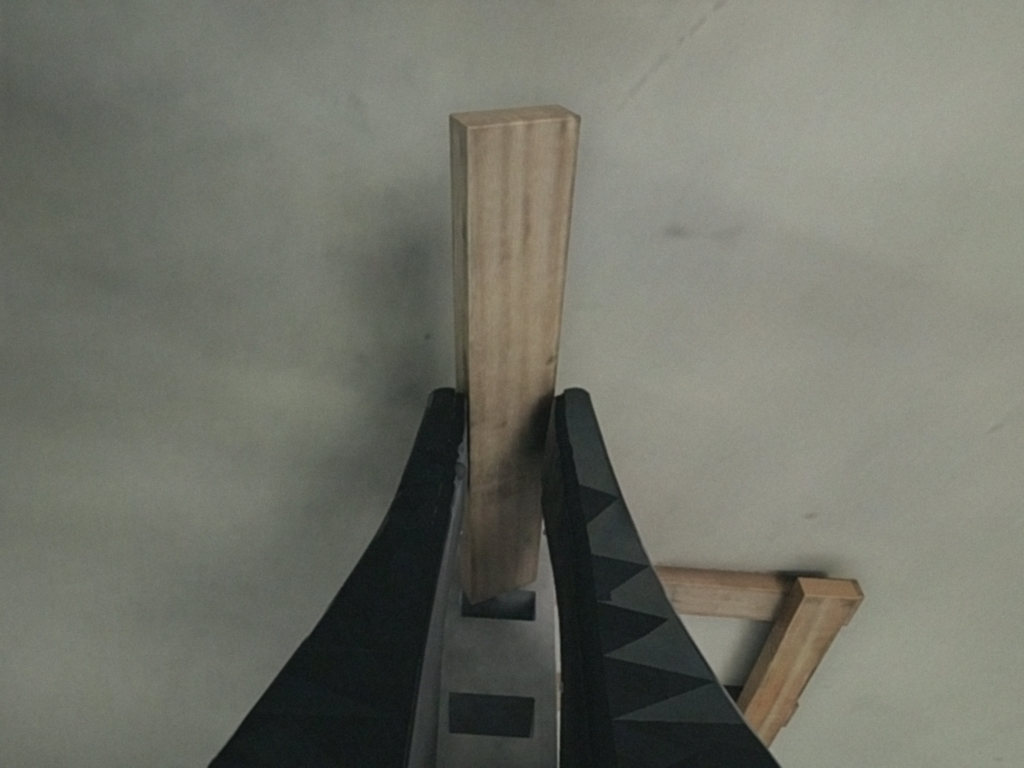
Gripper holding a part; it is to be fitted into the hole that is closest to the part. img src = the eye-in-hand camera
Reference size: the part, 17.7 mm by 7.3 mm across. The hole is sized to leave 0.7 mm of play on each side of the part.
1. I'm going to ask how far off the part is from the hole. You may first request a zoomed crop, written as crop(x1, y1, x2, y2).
crop(340, 400, 630, 690)
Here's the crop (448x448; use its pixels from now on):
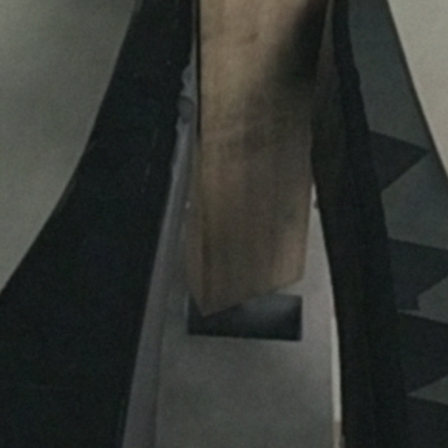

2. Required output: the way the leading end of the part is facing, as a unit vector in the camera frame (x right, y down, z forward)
[-0.04, 0.80, 0.60]

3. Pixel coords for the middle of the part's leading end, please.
(245, 281)

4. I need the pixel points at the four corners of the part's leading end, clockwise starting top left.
(185, 282), (285, 246), (304, 280), (202, 319)

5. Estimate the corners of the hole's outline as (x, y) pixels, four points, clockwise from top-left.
(187, 288), (302, 295), (302, 341), (181, 334)

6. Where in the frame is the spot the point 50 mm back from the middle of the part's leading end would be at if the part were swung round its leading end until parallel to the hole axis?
(258, 39)

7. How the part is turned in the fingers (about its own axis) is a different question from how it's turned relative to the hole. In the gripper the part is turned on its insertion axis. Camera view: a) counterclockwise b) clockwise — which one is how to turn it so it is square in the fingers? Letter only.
b

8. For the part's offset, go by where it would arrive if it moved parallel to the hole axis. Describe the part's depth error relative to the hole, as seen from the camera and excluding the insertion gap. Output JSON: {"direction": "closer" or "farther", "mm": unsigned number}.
{"direction": "farther", "mm": 2}

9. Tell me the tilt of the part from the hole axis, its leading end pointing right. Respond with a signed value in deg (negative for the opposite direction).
1

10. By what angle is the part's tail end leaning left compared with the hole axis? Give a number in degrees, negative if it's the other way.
1

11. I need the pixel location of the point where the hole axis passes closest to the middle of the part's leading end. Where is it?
(244, 289)

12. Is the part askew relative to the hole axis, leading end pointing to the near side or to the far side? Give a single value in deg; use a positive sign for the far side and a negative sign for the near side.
1

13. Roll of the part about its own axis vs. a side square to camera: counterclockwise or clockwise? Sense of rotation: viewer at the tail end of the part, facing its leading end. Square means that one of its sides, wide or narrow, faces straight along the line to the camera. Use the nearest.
Counterclockwise

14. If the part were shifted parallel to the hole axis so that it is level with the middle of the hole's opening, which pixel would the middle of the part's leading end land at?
(244, 306)

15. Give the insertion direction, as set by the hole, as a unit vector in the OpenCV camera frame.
[-0.05, 0.81, 0.58]

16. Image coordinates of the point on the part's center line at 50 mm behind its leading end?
(254, 45)

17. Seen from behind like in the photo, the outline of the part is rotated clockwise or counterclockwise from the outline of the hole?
counterclockwise

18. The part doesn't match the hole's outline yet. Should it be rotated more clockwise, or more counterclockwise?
It should be rotated more clockwise.

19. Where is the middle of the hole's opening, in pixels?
(243, 314)

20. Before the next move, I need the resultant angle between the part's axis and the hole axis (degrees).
2°
